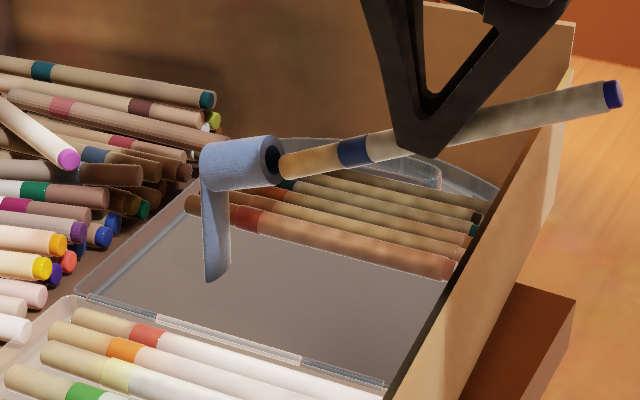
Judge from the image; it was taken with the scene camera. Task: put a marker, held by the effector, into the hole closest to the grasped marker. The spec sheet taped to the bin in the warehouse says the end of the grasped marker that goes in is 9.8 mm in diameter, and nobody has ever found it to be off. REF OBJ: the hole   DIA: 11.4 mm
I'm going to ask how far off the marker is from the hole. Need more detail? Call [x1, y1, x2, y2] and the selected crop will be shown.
[230, 70, 370, 210]
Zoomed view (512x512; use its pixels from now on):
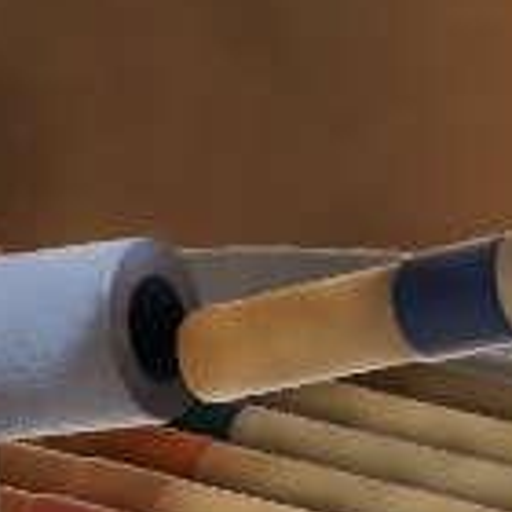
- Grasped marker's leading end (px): (199, 357)
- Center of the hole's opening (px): (158, 329)
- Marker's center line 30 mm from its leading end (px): (450, 301)
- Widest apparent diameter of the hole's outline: 110 px
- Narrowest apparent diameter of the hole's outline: 58 px
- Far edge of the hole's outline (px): (187, 325)
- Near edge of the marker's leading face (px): (174, 361)
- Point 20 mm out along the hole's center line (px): (324, 308)
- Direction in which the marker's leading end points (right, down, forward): [-0.85, 0.17, 0.50]
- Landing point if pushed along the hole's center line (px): (164, 362)
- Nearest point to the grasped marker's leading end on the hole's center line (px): (194, 324)
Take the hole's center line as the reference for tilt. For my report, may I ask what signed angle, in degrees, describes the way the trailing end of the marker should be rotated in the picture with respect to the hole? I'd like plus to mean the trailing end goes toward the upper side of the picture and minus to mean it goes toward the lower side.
-5°
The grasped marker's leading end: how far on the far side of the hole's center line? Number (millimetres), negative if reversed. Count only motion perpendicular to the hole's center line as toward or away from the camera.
0
